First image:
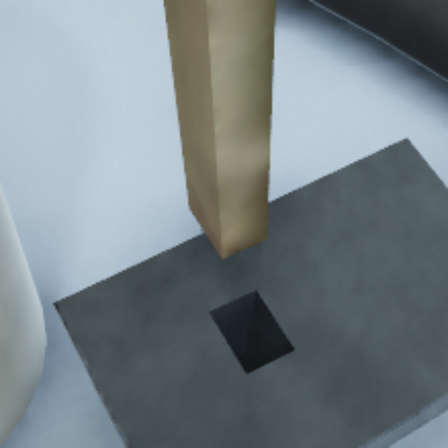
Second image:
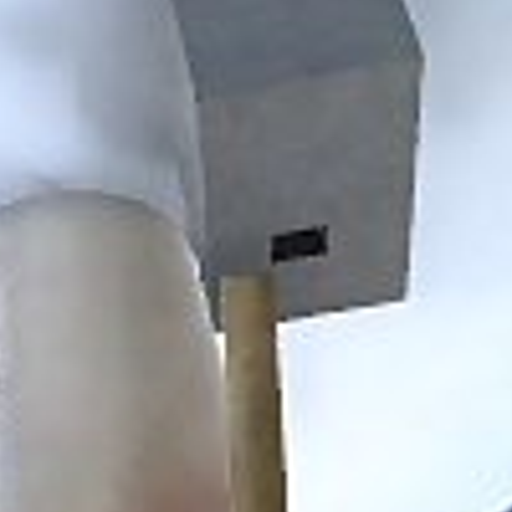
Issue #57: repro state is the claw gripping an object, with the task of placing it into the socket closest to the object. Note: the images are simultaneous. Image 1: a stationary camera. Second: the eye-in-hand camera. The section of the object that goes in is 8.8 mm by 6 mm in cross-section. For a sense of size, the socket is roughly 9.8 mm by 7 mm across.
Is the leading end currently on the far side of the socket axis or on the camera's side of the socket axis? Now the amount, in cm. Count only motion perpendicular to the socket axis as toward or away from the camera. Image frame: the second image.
0.37 cm to the camera's side

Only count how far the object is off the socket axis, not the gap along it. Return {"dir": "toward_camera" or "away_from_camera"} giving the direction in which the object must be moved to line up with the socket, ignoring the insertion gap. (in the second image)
{"dir": "away_from_camera"}

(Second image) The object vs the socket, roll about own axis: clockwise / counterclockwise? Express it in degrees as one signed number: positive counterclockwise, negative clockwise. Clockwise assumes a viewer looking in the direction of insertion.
-1

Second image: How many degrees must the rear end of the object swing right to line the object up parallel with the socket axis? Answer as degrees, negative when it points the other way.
8

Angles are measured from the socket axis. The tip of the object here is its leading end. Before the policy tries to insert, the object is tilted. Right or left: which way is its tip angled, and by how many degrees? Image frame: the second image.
Right, 8 degrees

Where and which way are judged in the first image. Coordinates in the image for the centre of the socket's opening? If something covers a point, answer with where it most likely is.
[251, 330]

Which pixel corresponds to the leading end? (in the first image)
[227, 224]

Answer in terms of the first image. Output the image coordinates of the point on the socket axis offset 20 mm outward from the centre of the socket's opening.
[266, 258]

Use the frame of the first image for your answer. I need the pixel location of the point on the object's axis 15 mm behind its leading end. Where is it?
[223, 134]

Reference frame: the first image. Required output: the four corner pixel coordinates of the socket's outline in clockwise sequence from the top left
[208, 312], [255, 288], [295, 350], [247, 376]

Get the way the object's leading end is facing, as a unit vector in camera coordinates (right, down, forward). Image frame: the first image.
[-0.01, 0.52, 0.86]

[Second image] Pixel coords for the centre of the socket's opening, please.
[299, 244]

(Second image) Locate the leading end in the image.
[247, 286]

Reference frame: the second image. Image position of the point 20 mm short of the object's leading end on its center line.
[252, 381]

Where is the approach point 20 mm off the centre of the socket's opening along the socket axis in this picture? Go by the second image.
[324, 334]

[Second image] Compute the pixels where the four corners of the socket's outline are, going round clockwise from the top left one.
[270, 235], [328, 225], [328, 253], [271, 263]

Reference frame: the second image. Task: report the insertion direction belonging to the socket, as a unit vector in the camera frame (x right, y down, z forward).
[-0.14, -0.82, 0.56]

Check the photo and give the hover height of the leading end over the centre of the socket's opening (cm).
0.89

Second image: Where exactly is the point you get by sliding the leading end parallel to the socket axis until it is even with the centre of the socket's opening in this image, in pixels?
[237, 247]

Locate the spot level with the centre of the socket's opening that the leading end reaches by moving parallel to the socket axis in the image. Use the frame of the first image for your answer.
[224, 258]

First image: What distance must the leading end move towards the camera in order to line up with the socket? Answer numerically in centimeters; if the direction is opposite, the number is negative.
0.98

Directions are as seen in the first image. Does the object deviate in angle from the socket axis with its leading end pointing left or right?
right

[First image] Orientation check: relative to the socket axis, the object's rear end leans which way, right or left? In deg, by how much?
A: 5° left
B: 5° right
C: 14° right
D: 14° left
A
